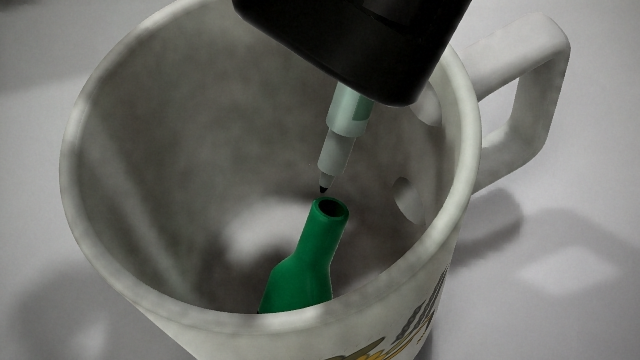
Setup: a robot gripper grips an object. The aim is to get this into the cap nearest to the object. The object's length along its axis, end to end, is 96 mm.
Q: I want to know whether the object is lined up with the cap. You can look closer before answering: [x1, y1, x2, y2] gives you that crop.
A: [230, 80, 390, 240]
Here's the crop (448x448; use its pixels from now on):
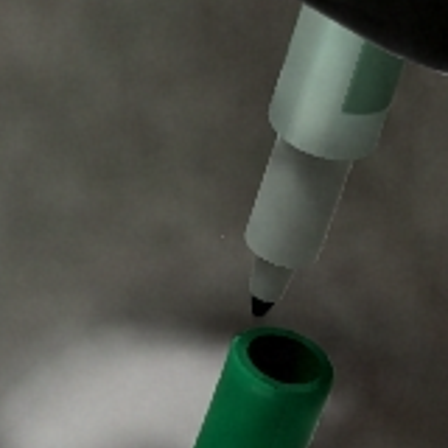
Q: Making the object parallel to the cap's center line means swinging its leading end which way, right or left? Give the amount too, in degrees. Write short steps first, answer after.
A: Leading end at (257, 316)
20 mm back along its center line: (318, 140)
If it were straight, that would be at (322, 139)
The difference has a component of 3.2 px left
At about 11.47 px/mm, that's 3.2 / 11.47 = 0.3 mm
Its back end leans asin(0.3 / 20) = 1° that way, so its leading end points right
So: 1° left
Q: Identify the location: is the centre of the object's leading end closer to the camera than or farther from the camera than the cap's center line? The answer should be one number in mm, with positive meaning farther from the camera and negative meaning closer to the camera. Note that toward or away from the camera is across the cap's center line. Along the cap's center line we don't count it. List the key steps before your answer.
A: Leading end at (257, 316), cap at (284, 359)
Gap along the axis ≈ 4.3 mm
Pushed straight in, it lands at (243, 352)
Its miss has a component of 8.0 px closer to the camera
Scale that way ≈ 6.28 px/mm
Offset = 8.0 / 6.28 = 1.3 mm
So: -1.3
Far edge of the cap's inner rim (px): (292, 338)
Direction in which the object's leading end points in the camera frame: [-0.26, 0.77, 0.57]
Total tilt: 1°
